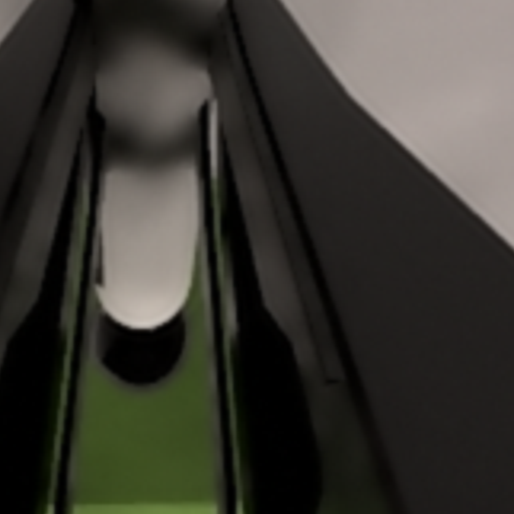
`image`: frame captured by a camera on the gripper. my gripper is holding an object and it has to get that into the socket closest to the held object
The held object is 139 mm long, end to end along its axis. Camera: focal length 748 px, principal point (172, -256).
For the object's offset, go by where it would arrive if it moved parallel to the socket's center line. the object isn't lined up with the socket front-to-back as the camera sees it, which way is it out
forward, toward the camera
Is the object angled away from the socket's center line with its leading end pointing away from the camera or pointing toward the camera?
away
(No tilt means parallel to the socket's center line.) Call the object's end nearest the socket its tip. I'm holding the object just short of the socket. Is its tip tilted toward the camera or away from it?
Away from the camera.
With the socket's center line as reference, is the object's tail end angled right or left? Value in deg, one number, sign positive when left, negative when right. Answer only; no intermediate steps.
0
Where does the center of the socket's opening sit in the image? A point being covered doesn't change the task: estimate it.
(139, 330)
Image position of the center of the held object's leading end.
(142, 273)
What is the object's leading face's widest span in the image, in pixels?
112 px
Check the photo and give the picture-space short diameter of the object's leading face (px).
97 px
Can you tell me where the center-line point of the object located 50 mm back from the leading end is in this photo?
(147, 121)
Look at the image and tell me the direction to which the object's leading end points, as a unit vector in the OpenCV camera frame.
[-0.04, 0.82, 0.58]
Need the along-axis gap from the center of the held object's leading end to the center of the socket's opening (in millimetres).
32 mm
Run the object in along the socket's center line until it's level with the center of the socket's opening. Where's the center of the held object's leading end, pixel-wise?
(139, 345)
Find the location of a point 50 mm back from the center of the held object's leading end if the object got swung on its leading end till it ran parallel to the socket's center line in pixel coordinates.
(150, 109)
